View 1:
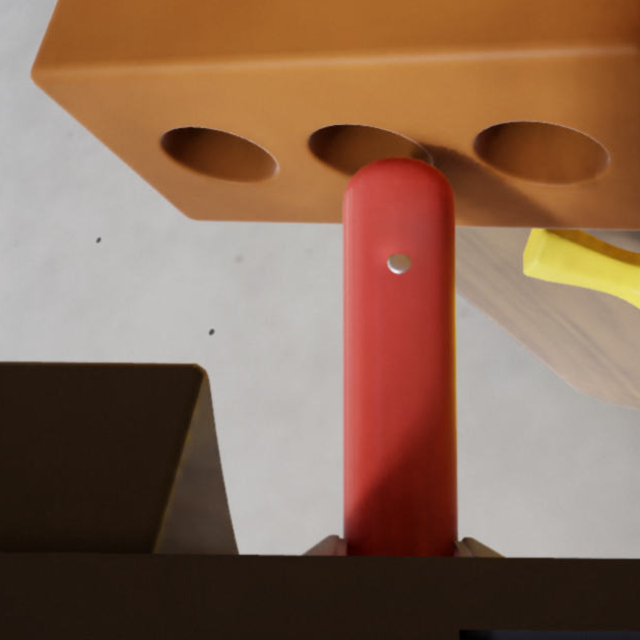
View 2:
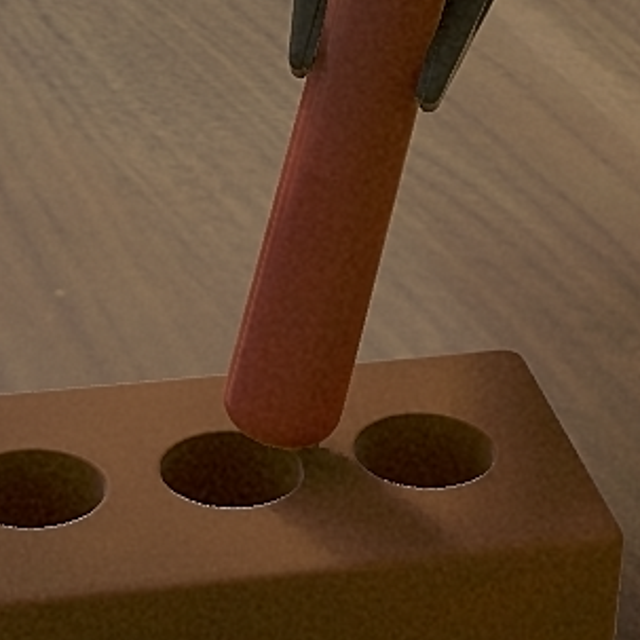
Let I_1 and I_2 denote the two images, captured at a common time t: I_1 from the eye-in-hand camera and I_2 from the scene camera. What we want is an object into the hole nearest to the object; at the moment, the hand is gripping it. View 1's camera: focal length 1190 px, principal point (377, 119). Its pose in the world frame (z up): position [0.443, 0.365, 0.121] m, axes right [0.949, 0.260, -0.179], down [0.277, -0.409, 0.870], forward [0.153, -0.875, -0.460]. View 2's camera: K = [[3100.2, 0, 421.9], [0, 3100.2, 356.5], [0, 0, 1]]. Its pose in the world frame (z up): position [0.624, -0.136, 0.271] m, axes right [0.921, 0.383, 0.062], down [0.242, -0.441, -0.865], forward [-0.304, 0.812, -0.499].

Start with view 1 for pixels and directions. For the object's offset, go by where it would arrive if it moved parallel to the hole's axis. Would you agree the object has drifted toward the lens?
Yes
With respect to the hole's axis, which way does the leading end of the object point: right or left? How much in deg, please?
10.0° left
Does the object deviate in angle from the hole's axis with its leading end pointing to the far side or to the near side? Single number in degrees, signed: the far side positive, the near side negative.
1.3
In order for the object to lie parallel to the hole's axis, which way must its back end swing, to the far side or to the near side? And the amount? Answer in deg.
1.3° to the far side
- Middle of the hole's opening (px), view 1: (370, 155)
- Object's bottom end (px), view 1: (398, 166)
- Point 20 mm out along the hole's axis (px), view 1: (345, 273)
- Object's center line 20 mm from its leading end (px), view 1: (399, 290)
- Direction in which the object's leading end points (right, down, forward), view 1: [0.00, -0.88, 0.48]
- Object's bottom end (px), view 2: (274, 434)
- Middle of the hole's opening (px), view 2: (231, 468)
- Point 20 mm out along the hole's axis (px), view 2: (236, 344)
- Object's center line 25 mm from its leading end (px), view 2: (313, 283)
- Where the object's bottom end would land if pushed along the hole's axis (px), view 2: (273, 454)
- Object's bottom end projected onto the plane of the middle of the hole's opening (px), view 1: (402, 146)
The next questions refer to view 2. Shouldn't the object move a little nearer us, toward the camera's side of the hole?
Yes
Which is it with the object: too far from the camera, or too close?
Too far from the camera, 4.2 mm.
